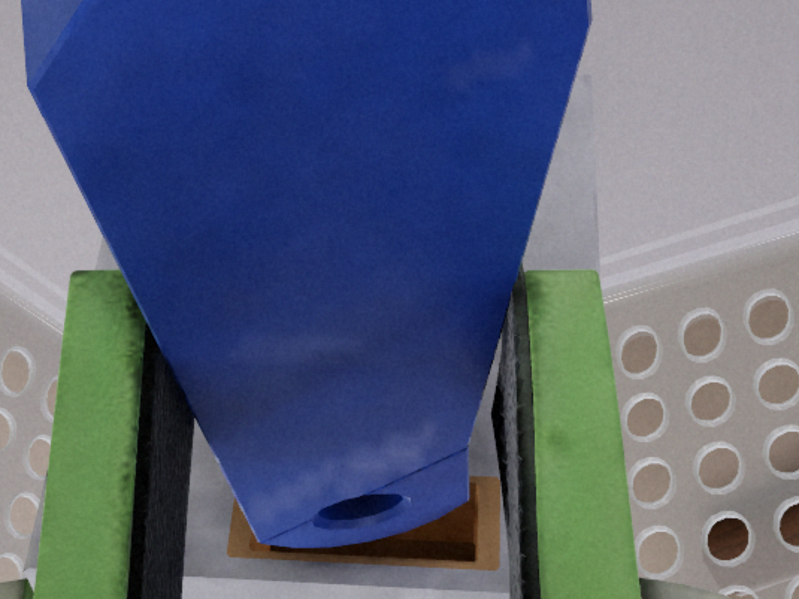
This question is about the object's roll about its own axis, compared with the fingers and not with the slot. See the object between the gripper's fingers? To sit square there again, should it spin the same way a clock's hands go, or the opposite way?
It should spin the same way as a clock's hands, by 10°.
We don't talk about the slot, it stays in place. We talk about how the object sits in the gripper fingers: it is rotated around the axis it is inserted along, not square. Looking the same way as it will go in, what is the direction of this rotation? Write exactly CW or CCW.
CCW
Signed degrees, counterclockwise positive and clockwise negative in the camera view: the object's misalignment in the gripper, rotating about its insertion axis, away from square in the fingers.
10°
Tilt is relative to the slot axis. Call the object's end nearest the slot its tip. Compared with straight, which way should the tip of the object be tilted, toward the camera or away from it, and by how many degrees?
Toward the camera, 8°
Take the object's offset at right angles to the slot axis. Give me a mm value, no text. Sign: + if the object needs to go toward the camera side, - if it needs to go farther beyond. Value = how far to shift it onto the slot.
-0.6
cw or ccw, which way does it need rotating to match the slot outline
cw
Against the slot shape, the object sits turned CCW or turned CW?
CCW
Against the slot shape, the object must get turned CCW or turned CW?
CW
